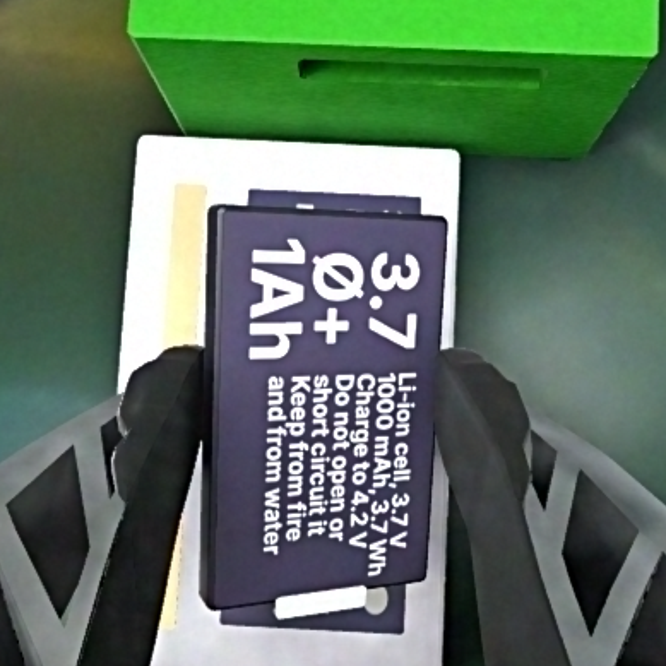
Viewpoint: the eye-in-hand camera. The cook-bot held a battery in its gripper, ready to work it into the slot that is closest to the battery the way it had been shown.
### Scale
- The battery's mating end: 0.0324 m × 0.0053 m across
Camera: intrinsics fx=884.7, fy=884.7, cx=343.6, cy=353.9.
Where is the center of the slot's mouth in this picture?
(421, 74)

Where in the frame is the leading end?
(333, 209)

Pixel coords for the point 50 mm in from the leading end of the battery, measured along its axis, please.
(317, 578)

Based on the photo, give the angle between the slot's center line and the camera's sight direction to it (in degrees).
65°

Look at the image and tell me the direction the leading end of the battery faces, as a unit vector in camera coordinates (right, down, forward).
[0.04, -0.99, -0.15]

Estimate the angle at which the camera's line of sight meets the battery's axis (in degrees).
89°

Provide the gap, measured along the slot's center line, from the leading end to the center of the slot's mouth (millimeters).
20.6 mm

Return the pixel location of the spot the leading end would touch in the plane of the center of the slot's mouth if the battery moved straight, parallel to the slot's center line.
(342, 58)

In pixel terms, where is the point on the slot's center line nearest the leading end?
(414, 221)

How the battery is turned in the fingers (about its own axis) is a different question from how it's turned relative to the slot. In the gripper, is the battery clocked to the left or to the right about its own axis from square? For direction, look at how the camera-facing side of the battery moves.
right

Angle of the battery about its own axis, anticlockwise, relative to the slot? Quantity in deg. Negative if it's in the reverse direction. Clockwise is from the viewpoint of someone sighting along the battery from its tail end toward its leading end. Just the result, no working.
-26

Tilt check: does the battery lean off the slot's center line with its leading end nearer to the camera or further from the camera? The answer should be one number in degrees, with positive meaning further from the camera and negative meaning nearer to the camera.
-15

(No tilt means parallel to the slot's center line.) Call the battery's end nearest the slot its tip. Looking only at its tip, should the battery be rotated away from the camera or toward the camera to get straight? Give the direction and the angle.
Away from the camera, 15°

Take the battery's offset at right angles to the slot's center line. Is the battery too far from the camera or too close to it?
Too close to the camera, by 3.7 mm.

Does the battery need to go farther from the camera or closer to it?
Farther from the camera, by 3.7 mm.

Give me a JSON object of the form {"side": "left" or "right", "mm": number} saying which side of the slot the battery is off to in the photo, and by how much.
{"side": "left", "mm": 10.7}

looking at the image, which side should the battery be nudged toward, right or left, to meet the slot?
right
